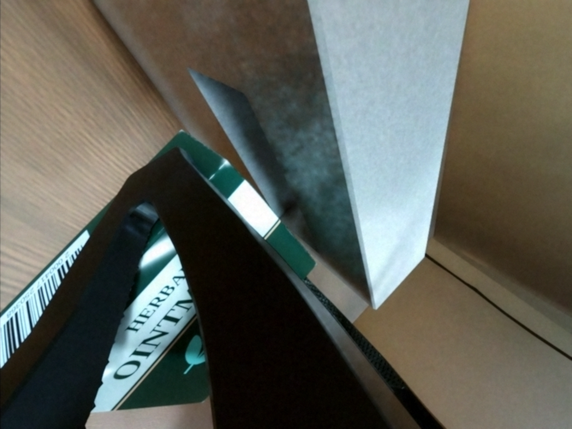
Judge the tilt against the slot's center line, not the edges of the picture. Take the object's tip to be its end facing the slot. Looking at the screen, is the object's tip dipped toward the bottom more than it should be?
No
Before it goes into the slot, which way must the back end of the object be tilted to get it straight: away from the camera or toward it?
The back end must be tilted 3.0° toward the camera.
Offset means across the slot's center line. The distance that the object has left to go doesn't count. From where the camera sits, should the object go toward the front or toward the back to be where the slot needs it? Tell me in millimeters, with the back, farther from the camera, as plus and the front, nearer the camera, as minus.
-2.5 mm
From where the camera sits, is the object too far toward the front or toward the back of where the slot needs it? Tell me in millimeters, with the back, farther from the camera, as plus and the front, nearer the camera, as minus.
+2.5 mm
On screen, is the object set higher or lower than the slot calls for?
lower
